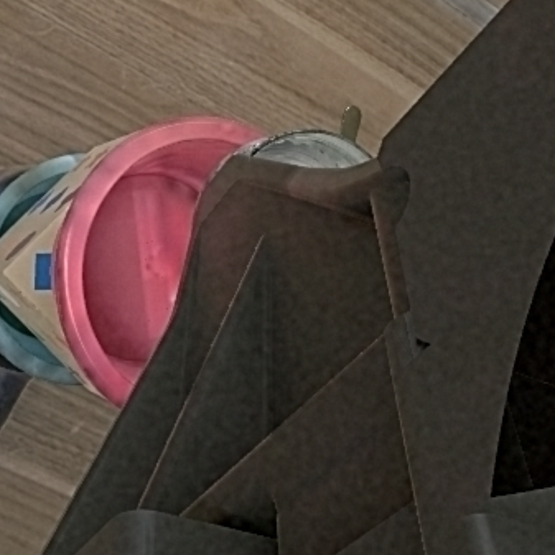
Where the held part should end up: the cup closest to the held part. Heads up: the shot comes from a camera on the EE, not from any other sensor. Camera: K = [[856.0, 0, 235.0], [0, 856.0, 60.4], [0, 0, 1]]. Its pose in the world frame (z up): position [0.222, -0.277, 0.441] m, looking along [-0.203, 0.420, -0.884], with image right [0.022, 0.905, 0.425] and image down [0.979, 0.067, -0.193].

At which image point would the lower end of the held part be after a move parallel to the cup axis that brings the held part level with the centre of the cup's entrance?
[199, 237]
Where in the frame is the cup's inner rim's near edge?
[82, 268]
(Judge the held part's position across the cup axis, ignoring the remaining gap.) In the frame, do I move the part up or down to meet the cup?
down
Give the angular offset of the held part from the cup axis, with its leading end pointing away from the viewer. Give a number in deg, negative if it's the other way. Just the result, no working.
1
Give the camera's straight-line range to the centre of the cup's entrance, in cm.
20.2 cm
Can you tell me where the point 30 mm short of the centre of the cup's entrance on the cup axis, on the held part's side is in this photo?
[271, 272]
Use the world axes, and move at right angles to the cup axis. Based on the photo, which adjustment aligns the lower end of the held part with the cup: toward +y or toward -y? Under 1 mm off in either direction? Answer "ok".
+y
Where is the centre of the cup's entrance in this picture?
[210, 268]
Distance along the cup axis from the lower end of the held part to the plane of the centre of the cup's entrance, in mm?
38.4 mm
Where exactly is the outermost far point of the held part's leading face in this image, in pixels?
[360, 236]
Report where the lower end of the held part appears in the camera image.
[278, 234]
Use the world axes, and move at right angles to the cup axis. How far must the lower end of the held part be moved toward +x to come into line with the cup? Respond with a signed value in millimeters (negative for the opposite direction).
7.2
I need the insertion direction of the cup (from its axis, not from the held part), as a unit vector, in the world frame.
[0.00, 0.00, -1.00]
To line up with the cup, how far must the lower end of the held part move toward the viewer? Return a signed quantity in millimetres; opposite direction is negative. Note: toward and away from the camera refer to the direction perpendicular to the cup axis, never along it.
-2.8
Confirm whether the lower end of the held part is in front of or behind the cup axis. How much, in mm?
2.8 mm in front
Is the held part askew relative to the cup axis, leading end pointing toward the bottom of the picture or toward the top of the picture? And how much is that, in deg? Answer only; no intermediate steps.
2° up
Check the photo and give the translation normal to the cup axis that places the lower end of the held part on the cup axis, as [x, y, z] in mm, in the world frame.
[7.2, 2.6, 0.0]
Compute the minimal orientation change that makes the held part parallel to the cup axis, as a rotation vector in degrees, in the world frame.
[-1, -2, 0]
